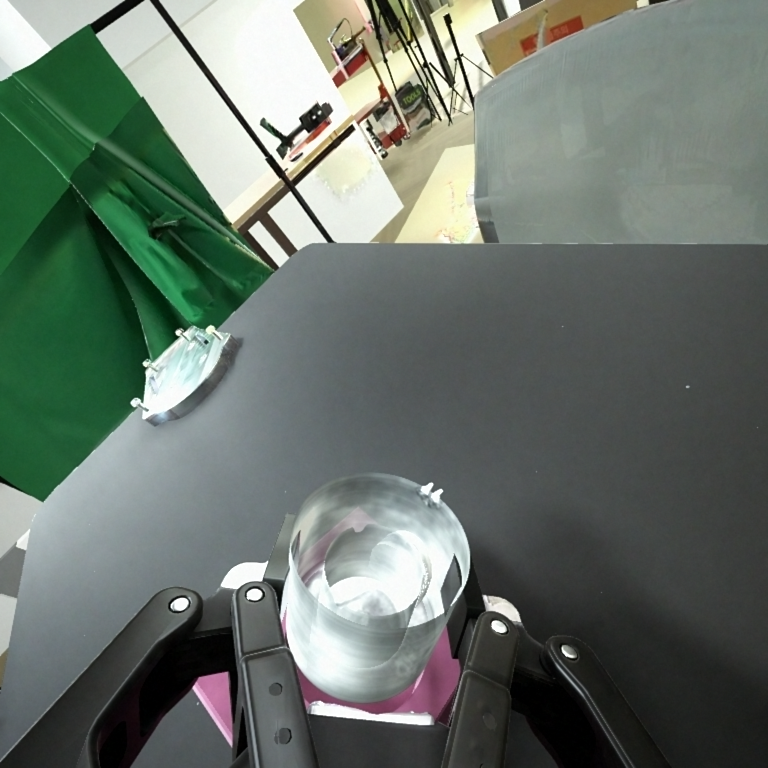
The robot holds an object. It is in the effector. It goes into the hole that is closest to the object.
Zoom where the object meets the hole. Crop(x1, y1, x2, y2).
crop(170, 398, 540, 768)
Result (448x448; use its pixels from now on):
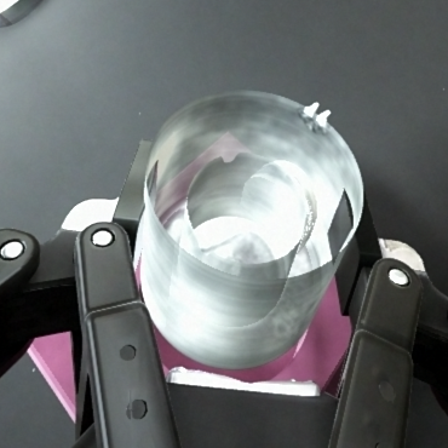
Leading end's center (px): (231, 266)
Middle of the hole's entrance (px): (227, 284)
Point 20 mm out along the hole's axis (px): (234, 259)
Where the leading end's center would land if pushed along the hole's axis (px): (227, 283)
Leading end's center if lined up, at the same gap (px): (232, 267)

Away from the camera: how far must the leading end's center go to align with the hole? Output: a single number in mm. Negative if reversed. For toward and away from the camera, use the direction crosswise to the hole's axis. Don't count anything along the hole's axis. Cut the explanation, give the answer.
-0.1

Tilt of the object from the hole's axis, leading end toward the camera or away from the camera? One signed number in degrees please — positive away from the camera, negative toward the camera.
-8

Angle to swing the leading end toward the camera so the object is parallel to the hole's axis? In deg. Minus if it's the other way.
-8
